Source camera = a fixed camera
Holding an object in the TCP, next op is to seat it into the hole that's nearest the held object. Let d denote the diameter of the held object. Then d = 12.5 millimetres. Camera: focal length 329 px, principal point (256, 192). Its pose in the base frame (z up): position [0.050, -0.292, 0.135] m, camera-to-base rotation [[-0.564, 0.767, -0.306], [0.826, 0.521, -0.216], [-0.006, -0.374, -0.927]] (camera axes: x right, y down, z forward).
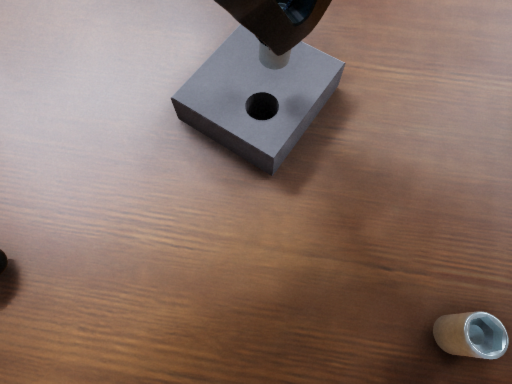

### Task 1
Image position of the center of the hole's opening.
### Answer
(262, 105)
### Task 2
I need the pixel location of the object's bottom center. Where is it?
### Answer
(273, 57)
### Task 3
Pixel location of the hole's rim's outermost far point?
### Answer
(262, 92)
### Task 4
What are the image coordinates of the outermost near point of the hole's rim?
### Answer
(261, 120)
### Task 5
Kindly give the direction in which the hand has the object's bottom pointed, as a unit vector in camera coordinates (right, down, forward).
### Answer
[-0.05, 0.33, 0.94]
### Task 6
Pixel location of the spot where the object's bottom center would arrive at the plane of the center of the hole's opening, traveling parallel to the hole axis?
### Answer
(272, 85)
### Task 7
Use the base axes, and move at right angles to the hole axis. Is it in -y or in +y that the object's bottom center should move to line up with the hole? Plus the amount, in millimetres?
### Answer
+y, 2.4 mm
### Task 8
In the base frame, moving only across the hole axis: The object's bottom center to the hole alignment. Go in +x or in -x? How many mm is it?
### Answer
+x, 11.8 mm
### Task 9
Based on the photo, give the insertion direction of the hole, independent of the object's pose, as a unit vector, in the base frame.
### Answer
[0.00, 0.00, -1.00]
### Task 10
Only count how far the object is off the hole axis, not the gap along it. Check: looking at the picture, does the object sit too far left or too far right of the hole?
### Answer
Too far right
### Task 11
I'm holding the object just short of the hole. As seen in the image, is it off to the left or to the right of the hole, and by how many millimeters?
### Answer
To the right, 4.2 mm
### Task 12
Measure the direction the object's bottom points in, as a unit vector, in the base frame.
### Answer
[-0.01, -0.07, -1.00]
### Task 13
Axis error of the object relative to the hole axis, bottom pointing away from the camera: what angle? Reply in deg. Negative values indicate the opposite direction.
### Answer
3
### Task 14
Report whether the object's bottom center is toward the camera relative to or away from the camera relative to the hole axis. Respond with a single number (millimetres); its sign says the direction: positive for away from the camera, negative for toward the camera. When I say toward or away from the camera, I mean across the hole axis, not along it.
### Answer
11.3
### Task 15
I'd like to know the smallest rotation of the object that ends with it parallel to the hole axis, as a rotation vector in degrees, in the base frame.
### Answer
[4, -1, 0]
